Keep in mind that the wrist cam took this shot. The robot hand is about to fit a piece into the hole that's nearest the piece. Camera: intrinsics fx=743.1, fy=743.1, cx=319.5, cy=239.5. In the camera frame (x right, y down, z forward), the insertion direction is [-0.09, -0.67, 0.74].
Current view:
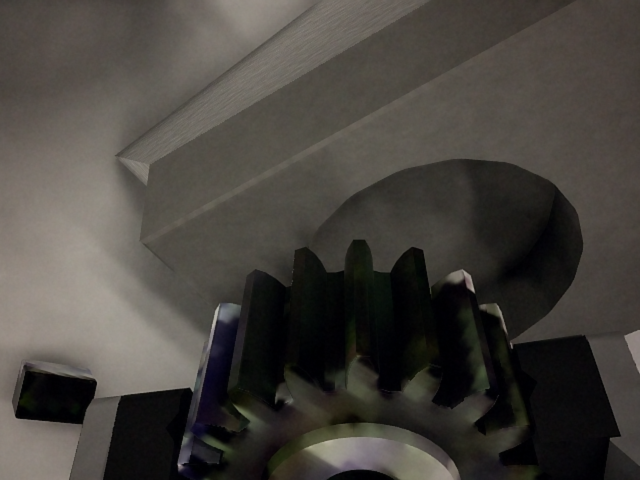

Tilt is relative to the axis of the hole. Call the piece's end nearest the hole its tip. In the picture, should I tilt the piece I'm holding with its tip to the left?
Yes
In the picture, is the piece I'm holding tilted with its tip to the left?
No
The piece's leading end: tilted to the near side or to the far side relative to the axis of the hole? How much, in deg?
far side, 9°
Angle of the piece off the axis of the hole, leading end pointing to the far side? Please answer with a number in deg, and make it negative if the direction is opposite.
9
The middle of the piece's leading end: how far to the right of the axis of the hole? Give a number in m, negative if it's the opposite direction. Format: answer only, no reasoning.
-0.018
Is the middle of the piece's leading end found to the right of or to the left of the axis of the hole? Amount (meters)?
left, 0.018 m
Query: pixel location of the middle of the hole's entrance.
[440, 275]
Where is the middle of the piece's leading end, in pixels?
[356, 365]
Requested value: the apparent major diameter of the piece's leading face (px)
305 px
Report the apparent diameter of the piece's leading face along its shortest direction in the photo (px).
226 px
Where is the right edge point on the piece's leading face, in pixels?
[510, 340]
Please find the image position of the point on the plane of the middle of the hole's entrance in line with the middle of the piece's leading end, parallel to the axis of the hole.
[343, 283]
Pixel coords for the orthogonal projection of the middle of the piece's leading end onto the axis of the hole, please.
[464, 355]
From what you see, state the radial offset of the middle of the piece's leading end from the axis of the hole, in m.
0.018 m
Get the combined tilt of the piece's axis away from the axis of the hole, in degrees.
10°
